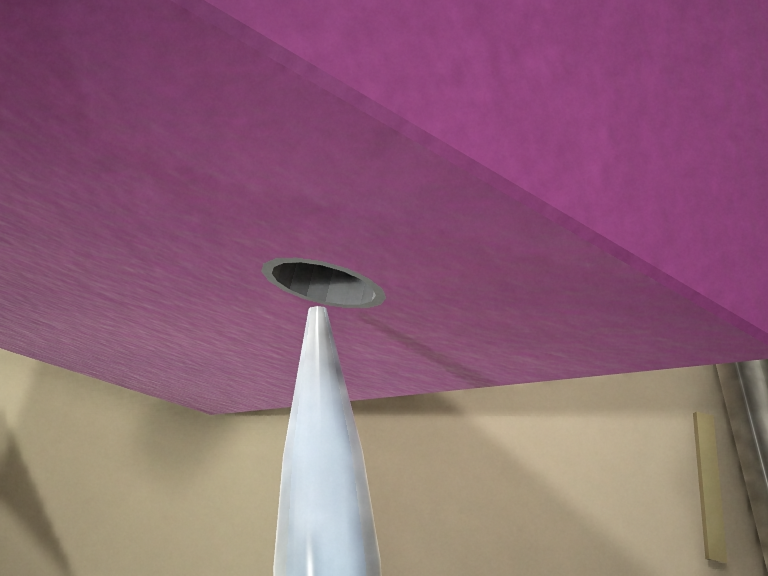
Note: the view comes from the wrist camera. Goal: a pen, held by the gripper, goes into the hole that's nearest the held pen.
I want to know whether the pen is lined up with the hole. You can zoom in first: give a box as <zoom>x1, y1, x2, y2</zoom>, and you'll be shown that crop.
<zoom>100, 160, 500, 560</zoom>
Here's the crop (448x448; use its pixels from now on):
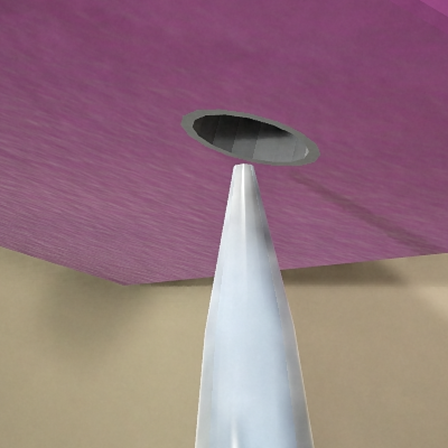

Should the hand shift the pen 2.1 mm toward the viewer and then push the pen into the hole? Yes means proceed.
No. Swing the pen's rear end 16 degrees to the left, pivoting on its leading end. Then make that move, and push it straight in.

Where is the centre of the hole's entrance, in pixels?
(250, 139)

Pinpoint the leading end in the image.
(243, 166)

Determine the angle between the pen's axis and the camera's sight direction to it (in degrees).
74

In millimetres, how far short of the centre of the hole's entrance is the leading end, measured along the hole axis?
1.7 mm

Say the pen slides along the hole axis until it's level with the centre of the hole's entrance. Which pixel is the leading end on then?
(248, 147)

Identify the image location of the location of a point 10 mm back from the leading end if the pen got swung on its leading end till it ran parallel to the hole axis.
(213, 286)
